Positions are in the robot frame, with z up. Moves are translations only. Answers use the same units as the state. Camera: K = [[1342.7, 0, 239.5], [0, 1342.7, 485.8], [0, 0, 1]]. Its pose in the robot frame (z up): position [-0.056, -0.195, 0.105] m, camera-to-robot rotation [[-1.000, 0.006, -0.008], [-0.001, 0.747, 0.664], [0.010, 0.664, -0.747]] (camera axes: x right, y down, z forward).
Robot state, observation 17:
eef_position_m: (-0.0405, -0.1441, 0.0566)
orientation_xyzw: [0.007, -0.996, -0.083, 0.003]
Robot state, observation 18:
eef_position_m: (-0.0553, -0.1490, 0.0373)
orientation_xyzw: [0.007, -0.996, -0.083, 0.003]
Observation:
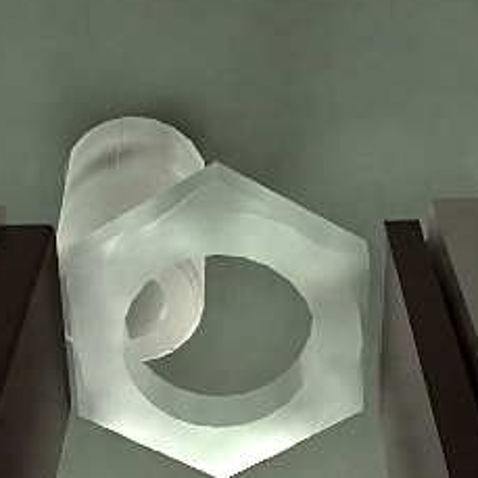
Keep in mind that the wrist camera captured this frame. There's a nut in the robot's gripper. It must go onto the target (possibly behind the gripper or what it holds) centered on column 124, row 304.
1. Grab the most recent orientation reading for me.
[0.007, -0.996, -0.083, 0.003]
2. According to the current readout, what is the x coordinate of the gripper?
-0.0553 m
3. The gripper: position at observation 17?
(-0.0405, -0.1441, 0.0566)
